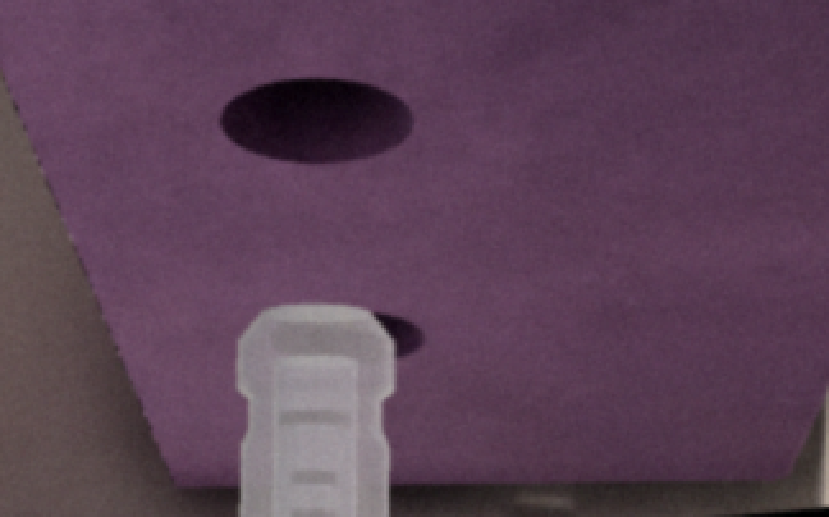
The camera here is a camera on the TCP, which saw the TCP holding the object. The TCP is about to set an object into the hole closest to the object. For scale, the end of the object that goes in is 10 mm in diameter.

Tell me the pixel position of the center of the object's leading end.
[316, 313]
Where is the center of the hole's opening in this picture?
[317, 122]
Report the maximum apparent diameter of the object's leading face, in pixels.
148
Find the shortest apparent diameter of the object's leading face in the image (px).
26
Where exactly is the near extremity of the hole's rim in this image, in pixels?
[317, 78]
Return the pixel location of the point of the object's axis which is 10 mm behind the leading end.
[314, 469]
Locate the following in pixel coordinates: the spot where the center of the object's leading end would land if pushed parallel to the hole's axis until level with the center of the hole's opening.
[317, 164]
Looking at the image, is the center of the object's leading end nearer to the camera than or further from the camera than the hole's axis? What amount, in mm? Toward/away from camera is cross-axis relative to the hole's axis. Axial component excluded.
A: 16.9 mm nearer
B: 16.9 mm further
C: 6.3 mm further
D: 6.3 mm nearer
C
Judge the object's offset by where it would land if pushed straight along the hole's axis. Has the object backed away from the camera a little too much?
Yes
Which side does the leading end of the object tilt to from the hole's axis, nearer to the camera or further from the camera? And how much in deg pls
11° nearer
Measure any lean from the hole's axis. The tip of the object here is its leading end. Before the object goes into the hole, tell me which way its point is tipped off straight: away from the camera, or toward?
Toward
